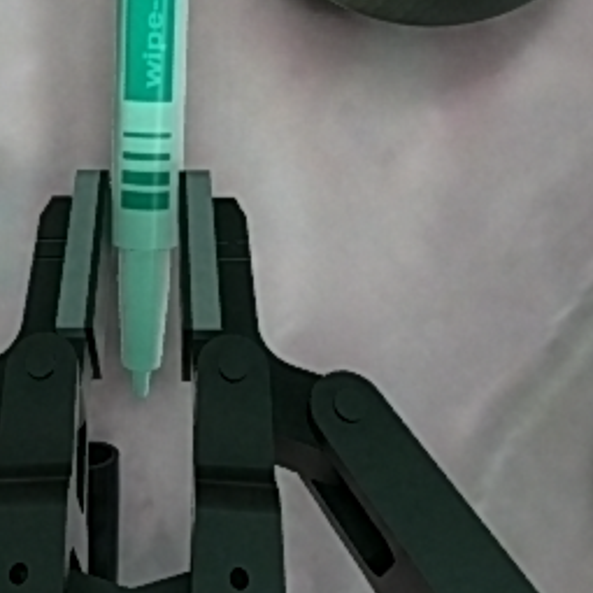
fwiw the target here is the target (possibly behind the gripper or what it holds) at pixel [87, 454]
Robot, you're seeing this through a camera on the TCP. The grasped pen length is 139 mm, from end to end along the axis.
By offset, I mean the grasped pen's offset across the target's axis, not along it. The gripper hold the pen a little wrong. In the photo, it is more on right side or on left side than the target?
Right side
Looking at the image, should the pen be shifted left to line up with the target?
Yes
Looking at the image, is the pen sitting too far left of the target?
No
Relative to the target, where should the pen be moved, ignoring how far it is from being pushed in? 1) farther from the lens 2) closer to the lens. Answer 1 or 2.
1
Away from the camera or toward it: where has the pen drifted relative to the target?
Toward it
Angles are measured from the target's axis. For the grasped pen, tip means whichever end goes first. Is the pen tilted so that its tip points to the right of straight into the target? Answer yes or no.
no
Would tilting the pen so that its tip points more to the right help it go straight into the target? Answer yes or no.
yes
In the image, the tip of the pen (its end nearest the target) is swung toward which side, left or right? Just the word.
left
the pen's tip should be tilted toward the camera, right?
yes
